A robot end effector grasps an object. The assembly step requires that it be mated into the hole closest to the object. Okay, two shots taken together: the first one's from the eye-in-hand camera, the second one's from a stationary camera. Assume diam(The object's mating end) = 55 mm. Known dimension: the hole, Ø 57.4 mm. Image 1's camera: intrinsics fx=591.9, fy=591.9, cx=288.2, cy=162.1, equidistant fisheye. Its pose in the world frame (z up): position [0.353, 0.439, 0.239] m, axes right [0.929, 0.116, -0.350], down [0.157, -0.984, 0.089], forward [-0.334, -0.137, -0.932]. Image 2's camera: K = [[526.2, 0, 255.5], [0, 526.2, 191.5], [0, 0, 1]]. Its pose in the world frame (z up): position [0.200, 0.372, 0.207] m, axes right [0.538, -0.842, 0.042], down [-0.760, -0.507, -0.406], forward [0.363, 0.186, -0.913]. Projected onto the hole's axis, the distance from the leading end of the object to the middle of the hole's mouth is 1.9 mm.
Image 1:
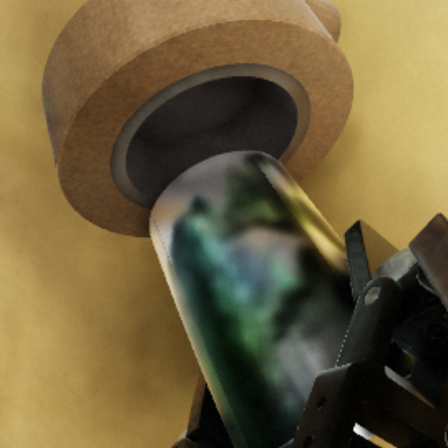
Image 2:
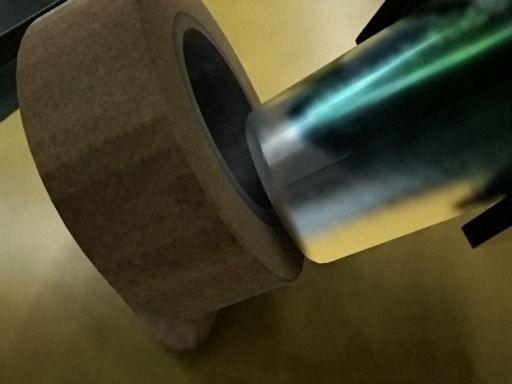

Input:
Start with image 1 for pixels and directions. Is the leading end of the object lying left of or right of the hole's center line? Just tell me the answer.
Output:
Left

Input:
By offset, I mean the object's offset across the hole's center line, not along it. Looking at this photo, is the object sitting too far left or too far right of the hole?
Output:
It's sitting too far left.

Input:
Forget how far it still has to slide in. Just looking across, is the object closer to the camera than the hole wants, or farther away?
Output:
farther away

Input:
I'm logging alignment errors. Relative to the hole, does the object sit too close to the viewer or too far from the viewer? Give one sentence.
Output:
It sits too far from the viewer.

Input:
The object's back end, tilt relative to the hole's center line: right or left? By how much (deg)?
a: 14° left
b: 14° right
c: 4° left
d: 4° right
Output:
d

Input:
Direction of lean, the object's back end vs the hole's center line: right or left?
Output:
Right
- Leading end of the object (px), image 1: (215, 198)
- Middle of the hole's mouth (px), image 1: (214, 146)
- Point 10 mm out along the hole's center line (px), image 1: (225, 169)
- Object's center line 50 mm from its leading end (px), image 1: (282, 318)
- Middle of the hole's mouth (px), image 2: (235, 120)
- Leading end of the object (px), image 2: (279, 190)
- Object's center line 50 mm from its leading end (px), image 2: (433, 116)
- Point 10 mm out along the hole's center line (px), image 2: (266, 105)
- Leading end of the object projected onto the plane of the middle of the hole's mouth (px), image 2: (274, 193)
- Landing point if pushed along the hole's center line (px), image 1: (213, 194)
